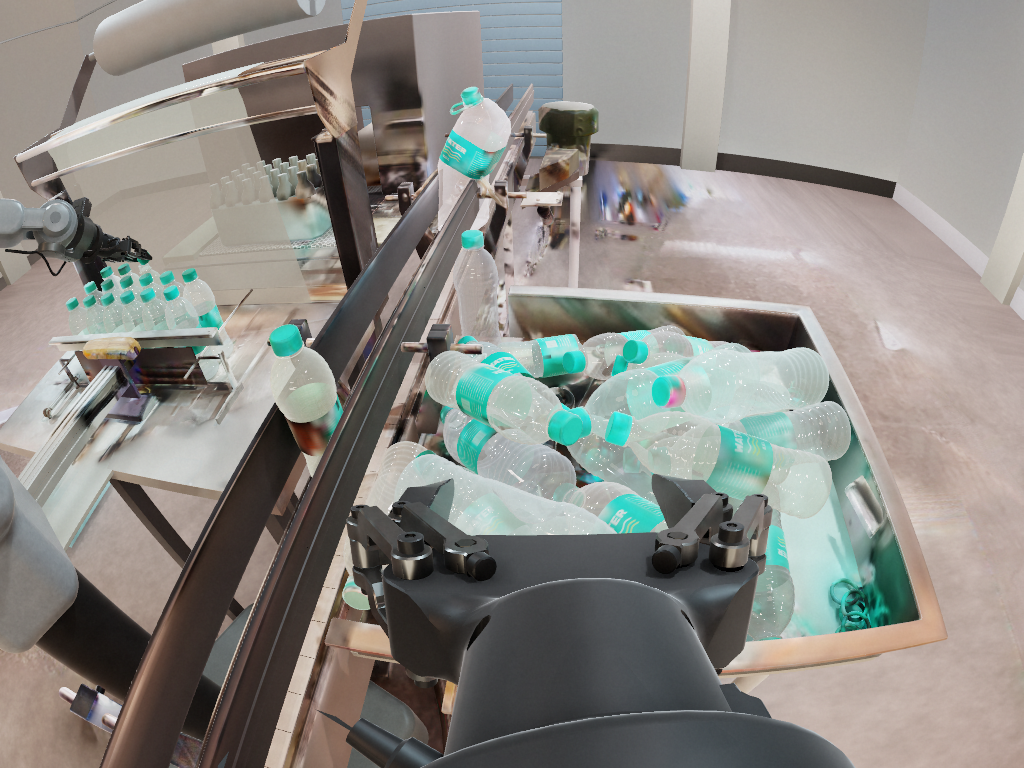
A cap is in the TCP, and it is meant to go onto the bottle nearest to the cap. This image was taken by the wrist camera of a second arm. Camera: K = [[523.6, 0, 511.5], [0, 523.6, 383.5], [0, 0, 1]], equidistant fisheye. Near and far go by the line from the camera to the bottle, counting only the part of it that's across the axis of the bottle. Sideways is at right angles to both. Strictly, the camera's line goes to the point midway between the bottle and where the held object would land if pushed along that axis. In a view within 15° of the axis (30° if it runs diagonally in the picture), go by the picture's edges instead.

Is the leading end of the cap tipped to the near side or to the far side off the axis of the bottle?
far side
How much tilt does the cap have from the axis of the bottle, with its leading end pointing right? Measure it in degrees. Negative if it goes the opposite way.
16
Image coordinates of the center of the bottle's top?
(143, 264)
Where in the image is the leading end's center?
(145, 260)
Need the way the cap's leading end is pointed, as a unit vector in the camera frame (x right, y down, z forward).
[0.05, 0.45, 0.89]
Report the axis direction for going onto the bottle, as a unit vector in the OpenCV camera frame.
[0.04, 0.76, 0.65]
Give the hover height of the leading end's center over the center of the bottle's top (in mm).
8.7
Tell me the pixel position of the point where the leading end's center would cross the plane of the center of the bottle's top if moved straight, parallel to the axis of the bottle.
(147, 263)
